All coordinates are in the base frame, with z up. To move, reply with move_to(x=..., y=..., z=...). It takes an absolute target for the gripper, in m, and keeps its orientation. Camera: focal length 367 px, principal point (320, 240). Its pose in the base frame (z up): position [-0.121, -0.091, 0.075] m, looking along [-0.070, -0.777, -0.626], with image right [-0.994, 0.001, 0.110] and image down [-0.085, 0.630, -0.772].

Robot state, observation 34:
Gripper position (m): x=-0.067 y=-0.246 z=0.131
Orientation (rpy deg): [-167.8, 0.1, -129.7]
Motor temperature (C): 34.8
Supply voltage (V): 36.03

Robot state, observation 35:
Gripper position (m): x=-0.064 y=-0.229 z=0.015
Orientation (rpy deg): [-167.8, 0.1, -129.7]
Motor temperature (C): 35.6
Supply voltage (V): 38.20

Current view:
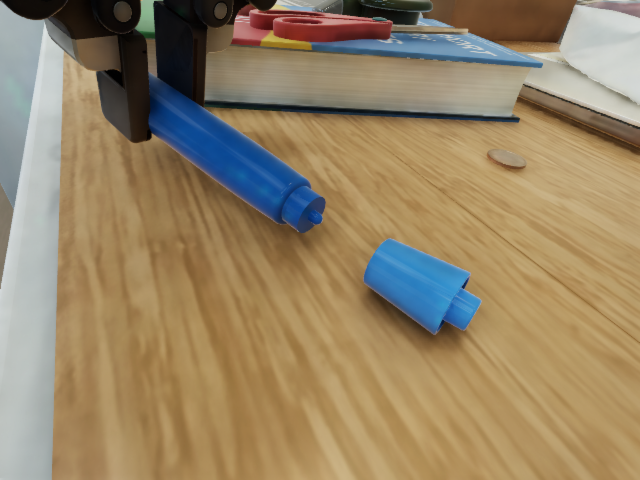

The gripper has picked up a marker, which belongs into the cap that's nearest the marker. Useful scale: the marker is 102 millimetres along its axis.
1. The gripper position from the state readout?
x=-0.064 y=-0.229 z=0.015

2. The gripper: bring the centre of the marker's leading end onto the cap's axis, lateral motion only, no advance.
move_to(x=-0.065, y=-0.230, z=0.012)
